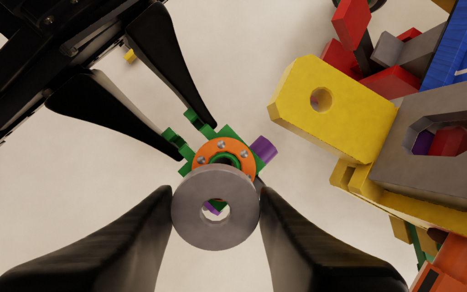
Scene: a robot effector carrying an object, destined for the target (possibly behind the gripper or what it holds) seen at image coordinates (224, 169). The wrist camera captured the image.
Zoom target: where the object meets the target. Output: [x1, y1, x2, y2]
[130, 72, 350, 292]
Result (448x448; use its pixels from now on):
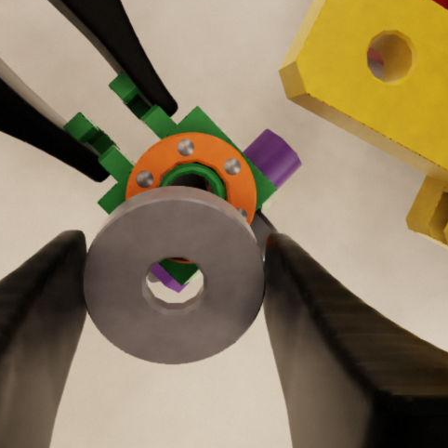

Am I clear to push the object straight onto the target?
Not yet. Swing the object's back end 4 degrees to the right and 13 degrees toward the top of the picture, pivoting on its leading end. Shift the object 6 mm to the right and 18 mm toward the top of the picture. Then slide it straight on.
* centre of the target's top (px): (193, 198)
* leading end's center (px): (175, 266)
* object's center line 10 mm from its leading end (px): (175, 284)
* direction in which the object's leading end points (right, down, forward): [-0.06, -0.21, 0.98]

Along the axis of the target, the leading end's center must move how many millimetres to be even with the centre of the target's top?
Hard to tell from nearly end-on: about 1 to 15 mm. A side view would help.
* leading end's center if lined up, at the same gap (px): (196, 201)
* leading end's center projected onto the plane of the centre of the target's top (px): (174, 258)
